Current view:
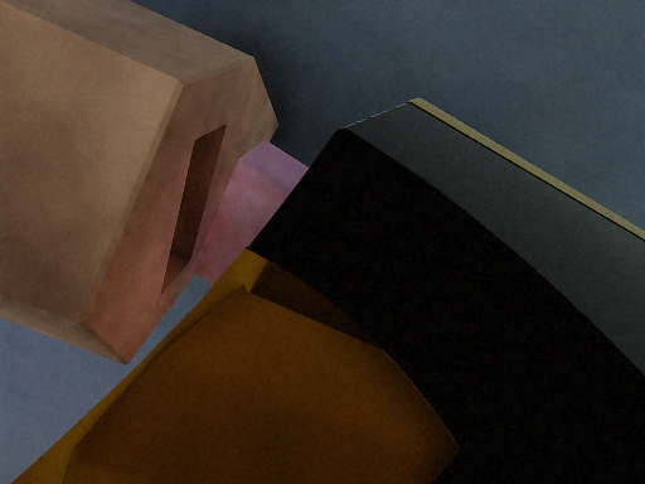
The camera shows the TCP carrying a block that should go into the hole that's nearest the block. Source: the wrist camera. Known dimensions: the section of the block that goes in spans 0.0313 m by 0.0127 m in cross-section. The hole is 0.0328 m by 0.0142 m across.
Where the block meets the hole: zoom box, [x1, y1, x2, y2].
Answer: [50, 70, 380, 400]
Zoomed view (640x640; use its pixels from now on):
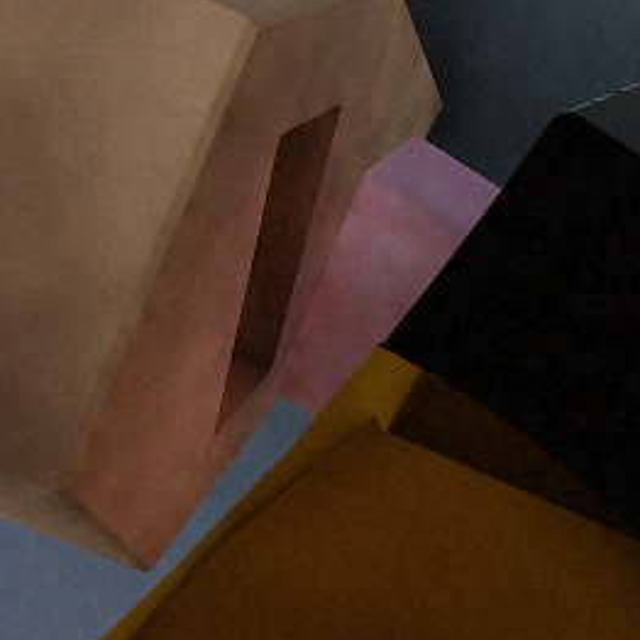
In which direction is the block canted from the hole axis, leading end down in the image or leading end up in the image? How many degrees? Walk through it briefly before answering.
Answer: Leading end at [337, 269]
10 mm back along its center line: [421, 323]
If it were straight, that would be at [429, 308]
The difference has a component of 16.8 px down in the image
At about 9.85 px/mm, that's 16.8 / 9.85 = 1.7 mm
Its tail end leans asin(1.7 / 10) = 10° that way, so its leading end points up in the image
Final answer: up, 10°
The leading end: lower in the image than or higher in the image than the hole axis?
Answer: higher
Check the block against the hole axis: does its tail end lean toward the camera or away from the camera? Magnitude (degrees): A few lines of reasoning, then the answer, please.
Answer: If it were straight, the block would be seen about 80° from end-on
It's seen about 78° from end-on
Its tail end leans 80 - 78 = 2° toward the camera, so its leading end points away from the camera
Final answer: toward, 2°
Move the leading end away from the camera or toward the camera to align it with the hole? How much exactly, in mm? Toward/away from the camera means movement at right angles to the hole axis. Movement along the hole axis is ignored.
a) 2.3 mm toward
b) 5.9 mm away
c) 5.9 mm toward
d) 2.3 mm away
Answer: c
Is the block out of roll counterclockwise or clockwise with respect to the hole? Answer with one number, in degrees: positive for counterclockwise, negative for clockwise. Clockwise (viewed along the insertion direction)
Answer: +7
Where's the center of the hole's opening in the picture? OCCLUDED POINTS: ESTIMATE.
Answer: [275, 276]
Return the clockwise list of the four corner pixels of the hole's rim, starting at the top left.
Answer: [280, 135], [345, 93], [272, 368], [209, 447]
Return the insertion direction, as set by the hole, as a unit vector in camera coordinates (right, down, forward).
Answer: [-0.92, -0.39, -0.08]
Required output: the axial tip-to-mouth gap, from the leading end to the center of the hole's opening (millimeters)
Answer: 3.9 mm
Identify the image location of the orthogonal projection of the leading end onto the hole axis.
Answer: [314, 292]
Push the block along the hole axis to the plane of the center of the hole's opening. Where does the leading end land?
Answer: [300, 254]
